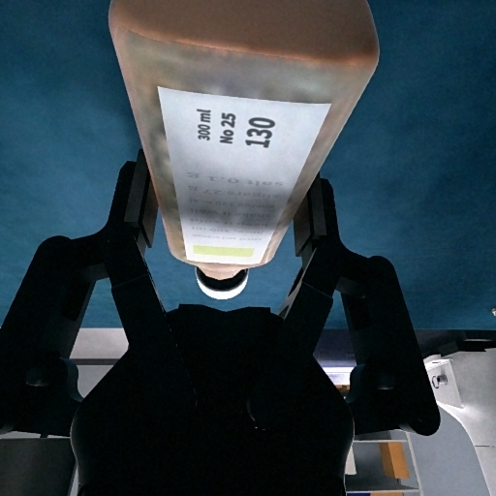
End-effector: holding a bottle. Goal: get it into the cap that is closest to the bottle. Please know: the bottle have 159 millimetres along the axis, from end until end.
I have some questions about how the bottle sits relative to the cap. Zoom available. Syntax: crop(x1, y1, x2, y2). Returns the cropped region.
crop(70, 70, 310, 310)
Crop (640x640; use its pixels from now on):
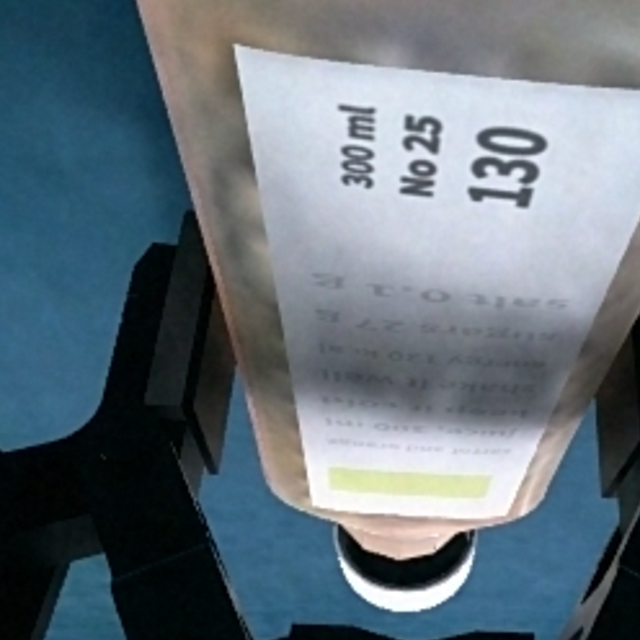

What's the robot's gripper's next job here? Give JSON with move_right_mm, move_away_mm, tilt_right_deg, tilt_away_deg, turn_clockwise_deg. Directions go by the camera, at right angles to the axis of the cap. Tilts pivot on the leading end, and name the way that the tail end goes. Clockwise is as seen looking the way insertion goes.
{"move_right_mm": 0.5, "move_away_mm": 1.7, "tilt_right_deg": -4, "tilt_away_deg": 8, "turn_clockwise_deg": 0}
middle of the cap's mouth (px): (405, 526)
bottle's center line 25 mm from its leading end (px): (407, 456)
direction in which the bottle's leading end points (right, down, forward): [-0.13, 0.40, 0.91]
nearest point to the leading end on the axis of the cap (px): (403, 489)
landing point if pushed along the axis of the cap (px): (404, 531)
